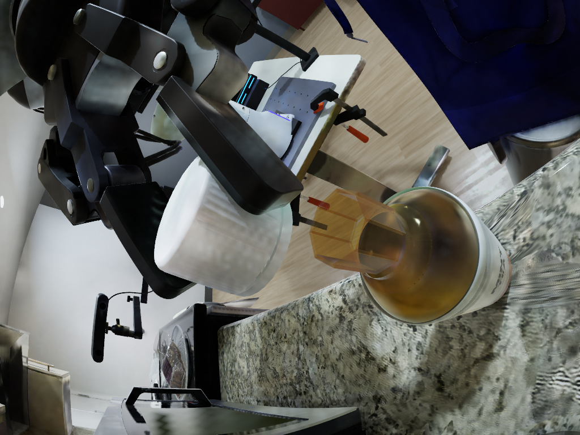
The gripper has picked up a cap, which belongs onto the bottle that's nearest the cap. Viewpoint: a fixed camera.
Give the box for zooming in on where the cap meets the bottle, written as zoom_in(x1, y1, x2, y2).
zoom_in(120, 95, 460, 435)
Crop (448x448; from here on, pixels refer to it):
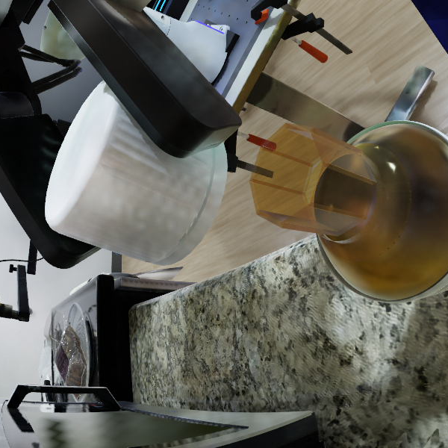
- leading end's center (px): (177, 194)
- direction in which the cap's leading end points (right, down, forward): [0.71, 0.38, 0.59]
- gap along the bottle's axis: 24.2 mm
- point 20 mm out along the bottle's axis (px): (217, 152)
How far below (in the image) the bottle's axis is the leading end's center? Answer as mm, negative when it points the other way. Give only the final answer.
+10.7
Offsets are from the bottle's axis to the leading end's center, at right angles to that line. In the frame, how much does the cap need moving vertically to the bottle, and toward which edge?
10.7 mm, toward the top edge
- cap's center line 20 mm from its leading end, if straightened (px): (87, 173)
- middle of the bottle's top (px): (284, 173)
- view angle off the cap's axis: 59°
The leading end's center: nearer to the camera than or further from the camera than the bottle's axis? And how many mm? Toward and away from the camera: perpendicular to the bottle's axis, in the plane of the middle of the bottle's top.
further, 5.0 mm
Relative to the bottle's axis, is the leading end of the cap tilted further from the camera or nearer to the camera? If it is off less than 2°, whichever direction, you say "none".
further
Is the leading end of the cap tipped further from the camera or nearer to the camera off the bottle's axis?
further
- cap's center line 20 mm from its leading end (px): (94, 158)
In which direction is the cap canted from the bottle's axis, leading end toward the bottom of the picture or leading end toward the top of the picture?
down
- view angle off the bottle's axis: 47°
